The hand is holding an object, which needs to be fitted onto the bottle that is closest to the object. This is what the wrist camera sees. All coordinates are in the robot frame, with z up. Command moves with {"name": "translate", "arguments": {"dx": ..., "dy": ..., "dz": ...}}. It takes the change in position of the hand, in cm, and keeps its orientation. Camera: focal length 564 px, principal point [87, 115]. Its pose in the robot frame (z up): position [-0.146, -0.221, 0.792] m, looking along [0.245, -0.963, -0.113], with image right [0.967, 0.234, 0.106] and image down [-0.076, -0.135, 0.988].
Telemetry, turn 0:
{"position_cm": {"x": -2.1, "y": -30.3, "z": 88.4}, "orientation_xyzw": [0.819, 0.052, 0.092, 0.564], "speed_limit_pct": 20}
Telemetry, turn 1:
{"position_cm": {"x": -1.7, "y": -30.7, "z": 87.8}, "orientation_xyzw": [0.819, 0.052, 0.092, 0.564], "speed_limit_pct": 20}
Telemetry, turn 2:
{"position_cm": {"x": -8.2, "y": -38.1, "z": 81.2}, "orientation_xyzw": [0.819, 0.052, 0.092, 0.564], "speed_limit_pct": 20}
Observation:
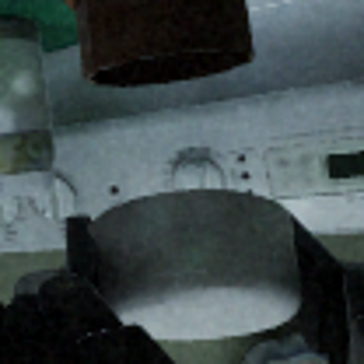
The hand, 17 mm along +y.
{"name": "translate", "arguments": {"dx": 0.0, "dy": 1.7, "dz": 0.0}}

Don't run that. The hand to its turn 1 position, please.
{"name": "translate", "arguments": {"dx": 6.5, "dy": 7.4, "dz": 6.6}}
